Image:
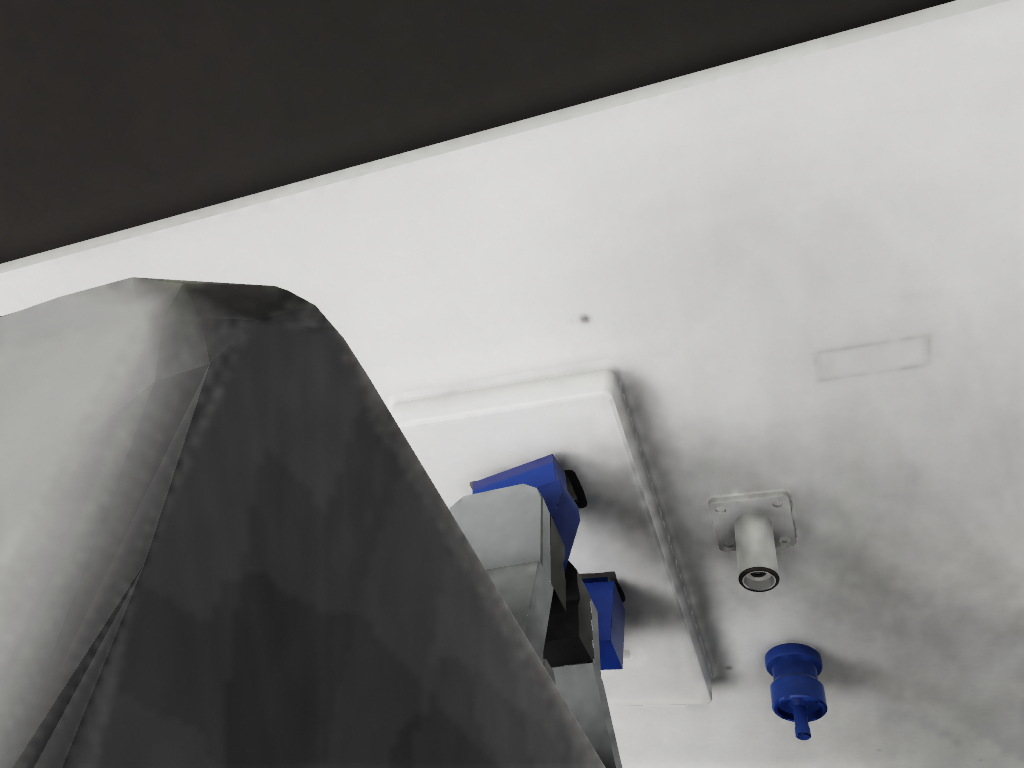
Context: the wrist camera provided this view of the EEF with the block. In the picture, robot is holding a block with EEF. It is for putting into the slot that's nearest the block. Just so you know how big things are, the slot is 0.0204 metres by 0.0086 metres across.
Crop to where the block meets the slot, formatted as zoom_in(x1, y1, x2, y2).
zoom_in(420, 380, 640, 600)
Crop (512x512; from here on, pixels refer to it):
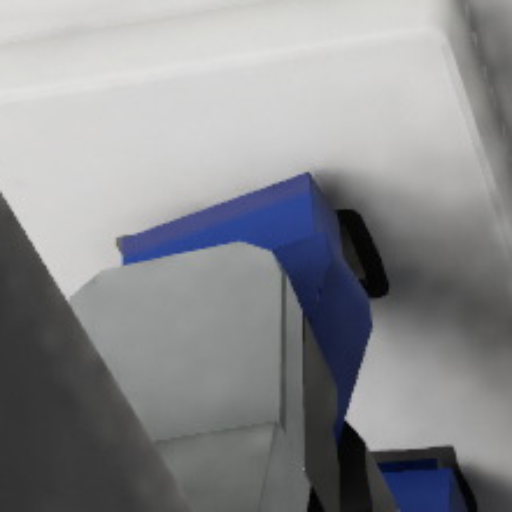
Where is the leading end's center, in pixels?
x=229, y=227
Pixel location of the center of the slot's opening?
x=254, y=266
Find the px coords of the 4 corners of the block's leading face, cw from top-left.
x=121, y=238, x=309, y=171, x=338, y=216, x=154, y=281
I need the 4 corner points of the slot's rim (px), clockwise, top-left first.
x=139, y=248, x=345, y=223, x=370, y=285, x=169, y=307
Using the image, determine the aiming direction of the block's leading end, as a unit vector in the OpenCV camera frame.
[-0.04, -0.65, 0.76]
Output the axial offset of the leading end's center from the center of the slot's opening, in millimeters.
3.0 mm
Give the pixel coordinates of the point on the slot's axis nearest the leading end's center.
x=250, y=290
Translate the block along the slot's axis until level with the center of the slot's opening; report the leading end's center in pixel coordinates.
x=234, y=203
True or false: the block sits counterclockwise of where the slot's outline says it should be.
True.
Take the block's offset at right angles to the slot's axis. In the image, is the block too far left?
Yes
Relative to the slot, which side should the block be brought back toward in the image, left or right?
Right
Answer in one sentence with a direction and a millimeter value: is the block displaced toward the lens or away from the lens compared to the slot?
It is displaced 8.0 mm toward the lens.
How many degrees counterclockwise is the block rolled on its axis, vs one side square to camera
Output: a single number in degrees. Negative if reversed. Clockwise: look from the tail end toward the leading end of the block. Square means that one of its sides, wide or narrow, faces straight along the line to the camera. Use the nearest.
23
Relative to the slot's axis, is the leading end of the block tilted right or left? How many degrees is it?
Left, 11°
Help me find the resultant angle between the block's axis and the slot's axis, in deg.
11°
